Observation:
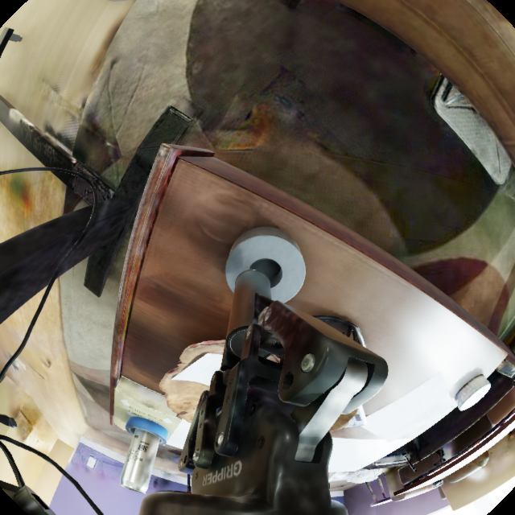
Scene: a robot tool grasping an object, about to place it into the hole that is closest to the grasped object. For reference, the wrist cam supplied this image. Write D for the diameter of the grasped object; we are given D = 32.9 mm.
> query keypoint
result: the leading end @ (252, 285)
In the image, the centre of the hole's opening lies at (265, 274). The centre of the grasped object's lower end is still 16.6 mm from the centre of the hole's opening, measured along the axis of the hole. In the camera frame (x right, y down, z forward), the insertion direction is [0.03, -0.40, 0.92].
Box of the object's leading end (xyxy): [234, 268, 270, 300]
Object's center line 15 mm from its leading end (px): (252, 293)
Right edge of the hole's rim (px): (282, 275)
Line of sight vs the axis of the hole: 27 deg
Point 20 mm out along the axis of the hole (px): (265, 284)
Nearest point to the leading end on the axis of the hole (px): (265, 282)
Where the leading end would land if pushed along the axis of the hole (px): (253, 276)
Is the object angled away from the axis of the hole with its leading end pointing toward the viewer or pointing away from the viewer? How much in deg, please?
1 deg away
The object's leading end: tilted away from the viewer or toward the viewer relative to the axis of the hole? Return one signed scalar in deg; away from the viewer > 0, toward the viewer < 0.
1
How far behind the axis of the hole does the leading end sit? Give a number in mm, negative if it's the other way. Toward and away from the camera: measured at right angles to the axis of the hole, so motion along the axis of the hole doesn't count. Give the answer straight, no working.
3.3
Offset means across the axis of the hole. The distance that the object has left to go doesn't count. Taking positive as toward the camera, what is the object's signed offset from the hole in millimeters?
-3.3 mm
